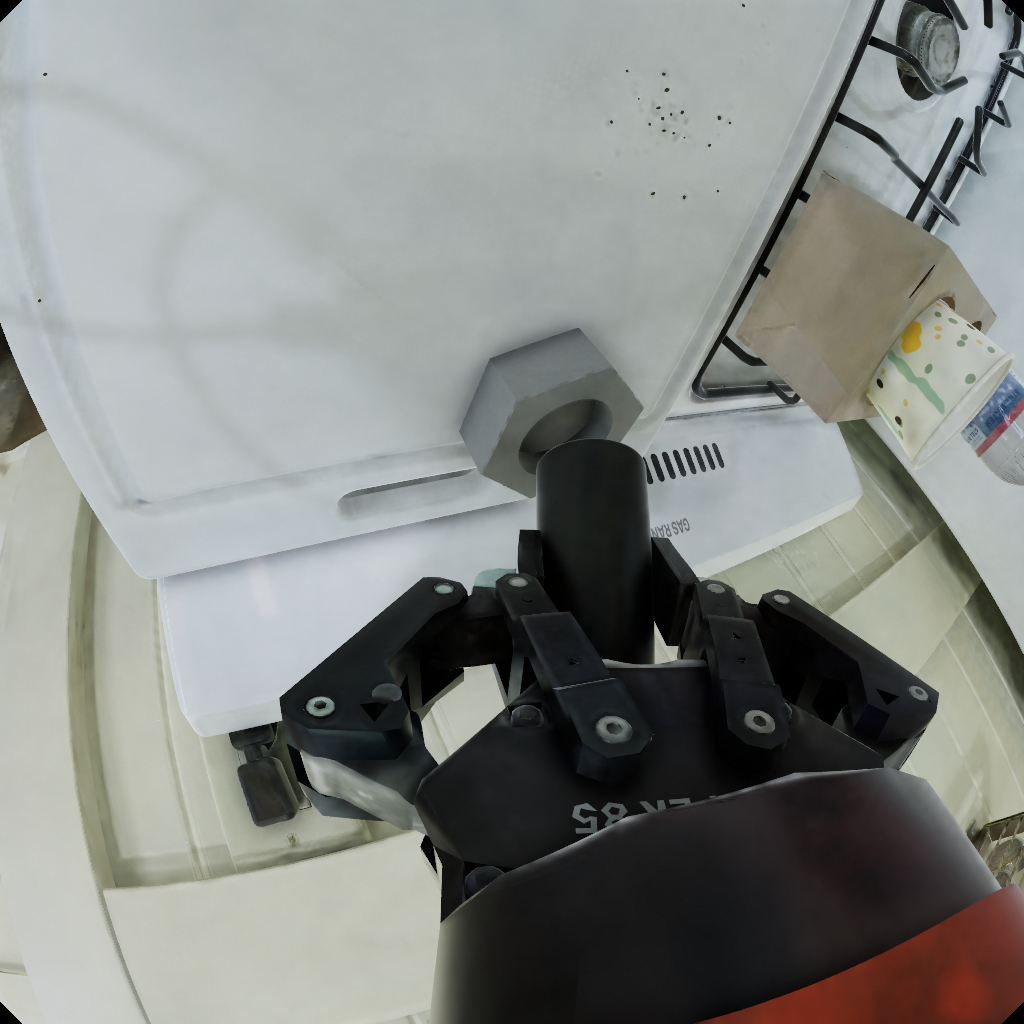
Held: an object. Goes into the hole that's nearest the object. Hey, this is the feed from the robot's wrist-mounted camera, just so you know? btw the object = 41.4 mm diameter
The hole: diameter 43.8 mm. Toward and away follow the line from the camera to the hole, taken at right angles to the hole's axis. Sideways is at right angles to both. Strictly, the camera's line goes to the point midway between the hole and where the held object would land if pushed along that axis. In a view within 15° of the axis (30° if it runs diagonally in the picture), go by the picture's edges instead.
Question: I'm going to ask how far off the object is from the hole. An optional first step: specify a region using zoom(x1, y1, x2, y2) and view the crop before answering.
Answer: zoom(380, 340, 860, 820)
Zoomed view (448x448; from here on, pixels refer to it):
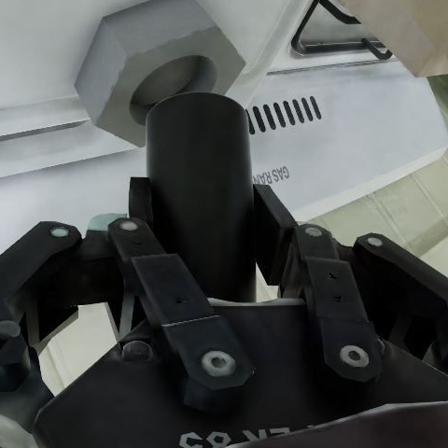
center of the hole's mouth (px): [174, 92]
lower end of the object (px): [196, 119]
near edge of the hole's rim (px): [157, 67]
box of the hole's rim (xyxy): [129, 55, 217, 126]
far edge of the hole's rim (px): [188, 113]
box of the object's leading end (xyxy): [146, 89, 246, 144]
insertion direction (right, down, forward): [-0.40, -0.77, 0.49]
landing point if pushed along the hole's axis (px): [172, 83]
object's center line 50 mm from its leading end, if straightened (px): [262, 223]
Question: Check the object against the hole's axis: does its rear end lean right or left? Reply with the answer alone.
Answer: left
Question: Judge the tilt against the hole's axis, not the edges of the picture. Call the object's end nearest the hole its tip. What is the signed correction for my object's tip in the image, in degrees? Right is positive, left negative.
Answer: -26°
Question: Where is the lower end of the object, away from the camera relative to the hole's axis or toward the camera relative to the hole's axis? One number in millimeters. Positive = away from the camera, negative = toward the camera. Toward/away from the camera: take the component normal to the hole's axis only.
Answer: -7
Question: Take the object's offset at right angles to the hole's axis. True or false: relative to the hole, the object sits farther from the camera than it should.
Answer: False
